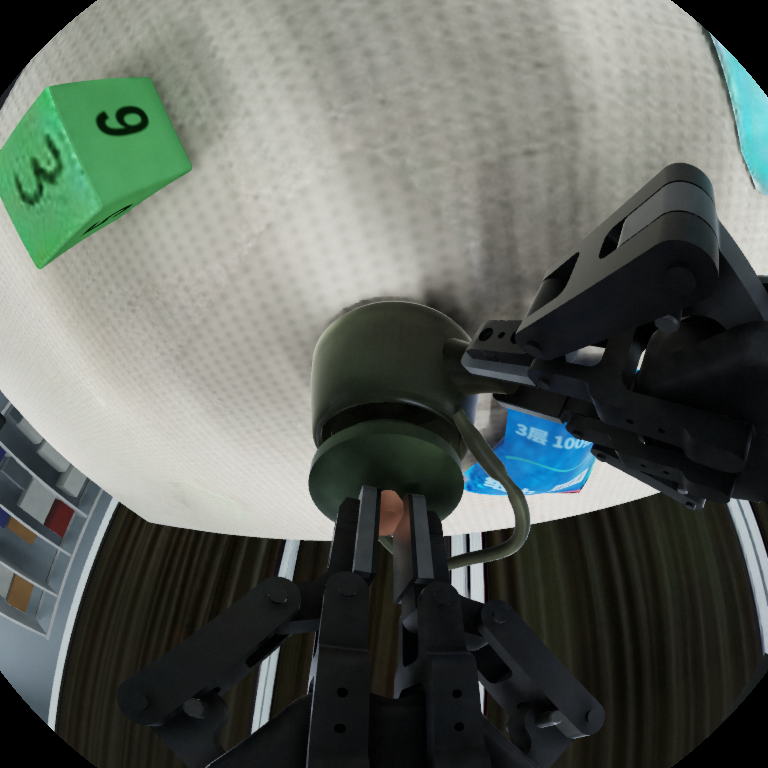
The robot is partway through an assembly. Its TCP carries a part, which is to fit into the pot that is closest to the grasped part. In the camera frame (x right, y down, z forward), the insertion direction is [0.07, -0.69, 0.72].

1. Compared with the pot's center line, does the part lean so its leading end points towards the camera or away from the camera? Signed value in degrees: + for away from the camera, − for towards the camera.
13.8
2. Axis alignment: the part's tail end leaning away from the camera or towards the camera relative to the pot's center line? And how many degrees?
13.8 degrees towards
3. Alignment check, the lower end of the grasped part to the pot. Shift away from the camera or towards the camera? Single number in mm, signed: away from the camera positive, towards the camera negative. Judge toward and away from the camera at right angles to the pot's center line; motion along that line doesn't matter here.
4.1
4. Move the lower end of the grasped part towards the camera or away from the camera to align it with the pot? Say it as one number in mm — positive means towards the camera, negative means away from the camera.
-4.1
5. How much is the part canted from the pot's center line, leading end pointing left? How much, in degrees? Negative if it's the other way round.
2.5
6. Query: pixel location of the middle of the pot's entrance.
(390, 450)
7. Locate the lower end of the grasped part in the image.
(386, 468)
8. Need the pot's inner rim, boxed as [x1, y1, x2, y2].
[320, 402, 462, 485]
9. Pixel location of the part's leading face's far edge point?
(384, 507)
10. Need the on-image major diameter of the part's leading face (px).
124
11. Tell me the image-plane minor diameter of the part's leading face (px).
88
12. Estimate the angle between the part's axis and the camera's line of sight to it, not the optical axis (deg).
45.0
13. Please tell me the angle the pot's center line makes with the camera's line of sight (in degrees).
55.6
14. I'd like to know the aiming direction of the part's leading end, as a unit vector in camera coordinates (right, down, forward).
[0.02, -0.50, 0.86]
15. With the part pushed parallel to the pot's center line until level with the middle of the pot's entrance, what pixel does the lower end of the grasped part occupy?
(388, 445)
